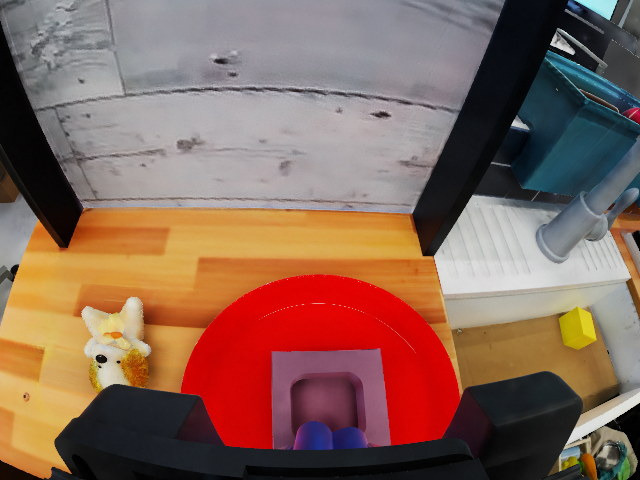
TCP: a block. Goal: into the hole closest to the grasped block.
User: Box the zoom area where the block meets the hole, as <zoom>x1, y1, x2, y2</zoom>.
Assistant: <zoom>230, 310, 400, 480</zoom>
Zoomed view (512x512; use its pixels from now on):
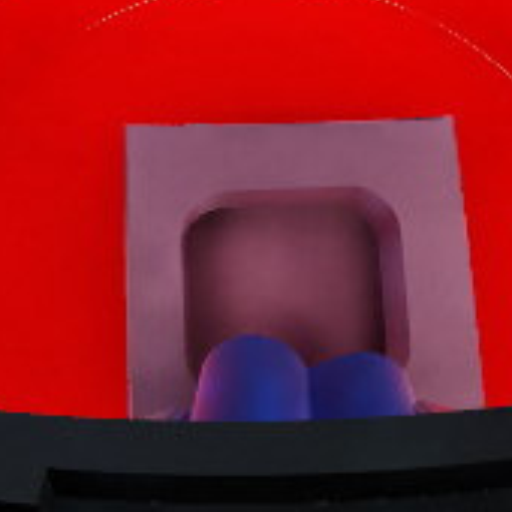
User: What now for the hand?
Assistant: Tilt the block's back end 6° to the right and 23° toward the top of the picture, pivoting on its leading end. Twist it 13° anticlockwise, as seen from its back end. Move the block 26.0 mm toward the top of the picture. Then push it straight in.
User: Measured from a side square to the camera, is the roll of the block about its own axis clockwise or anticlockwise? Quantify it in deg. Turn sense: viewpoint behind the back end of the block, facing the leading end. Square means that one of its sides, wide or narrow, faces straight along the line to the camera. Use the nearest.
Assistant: Clockwise, 13°
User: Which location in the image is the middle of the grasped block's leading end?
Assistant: [295, 433]
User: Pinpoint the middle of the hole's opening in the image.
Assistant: [296, 294]
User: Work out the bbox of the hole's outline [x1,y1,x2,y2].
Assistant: [180, 182, 415, 408]
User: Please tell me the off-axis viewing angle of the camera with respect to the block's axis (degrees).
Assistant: 26°
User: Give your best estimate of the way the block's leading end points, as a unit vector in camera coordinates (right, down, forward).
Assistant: [0.01, 0.20, 0.98]
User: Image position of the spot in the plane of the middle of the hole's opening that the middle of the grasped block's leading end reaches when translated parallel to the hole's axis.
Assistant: [288, 431]
